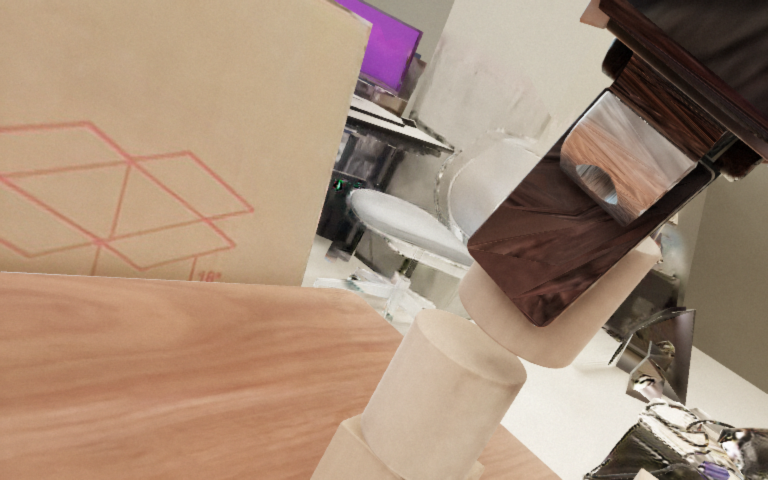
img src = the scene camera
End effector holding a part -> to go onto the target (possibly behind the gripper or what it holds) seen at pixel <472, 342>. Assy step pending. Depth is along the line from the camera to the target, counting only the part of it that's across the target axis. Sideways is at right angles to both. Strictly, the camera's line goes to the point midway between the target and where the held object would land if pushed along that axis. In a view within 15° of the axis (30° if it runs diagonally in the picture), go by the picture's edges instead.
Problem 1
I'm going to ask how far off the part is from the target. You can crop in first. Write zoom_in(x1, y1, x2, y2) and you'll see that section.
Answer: zoom_in(350, 180, 650, 480)
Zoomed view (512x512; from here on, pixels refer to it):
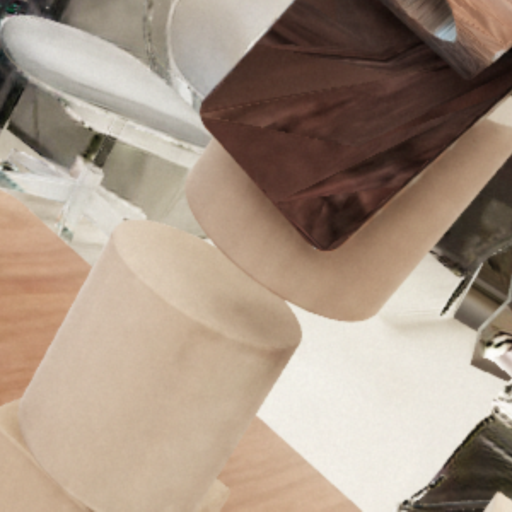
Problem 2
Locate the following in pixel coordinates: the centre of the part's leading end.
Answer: (281, 240)
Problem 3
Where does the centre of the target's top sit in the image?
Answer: (208, 278)
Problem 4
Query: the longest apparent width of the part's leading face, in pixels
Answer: 234
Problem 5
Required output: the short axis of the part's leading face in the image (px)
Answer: 92
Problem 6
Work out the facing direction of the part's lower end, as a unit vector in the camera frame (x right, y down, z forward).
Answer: [-0.46, 0.79, 0.41]
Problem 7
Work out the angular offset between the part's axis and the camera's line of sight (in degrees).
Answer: 66
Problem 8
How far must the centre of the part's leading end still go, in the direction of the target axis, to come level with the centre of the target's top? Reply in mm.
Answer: 10.1 mm
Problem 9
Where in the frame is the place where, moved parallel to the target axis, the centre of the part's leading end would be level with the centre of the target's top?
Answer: (242, 304)
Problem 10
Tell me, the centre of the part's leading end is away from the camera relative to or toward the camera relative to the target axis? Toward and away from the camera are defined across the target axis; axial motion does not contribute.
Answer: toward
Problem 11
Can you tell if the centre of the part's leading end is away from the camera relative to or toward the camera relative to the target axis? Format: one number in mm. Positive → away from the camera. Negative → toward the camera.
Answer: -1.9
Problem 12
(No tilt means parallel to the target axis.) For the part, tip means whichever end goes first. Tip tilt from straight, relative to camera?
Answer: 9° away from the camera.
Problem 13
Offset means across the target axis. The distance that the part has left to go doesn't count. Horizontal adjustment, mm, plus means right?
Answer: -5.4 mm
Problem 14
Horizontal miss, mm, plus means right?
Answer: 5.4 mm
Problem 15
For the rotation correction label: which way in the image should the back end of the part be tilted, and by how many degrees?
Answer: Left, 5°
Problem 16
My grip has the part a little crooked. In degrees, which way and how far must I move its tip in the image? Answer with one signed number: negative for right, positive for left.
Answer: -5°
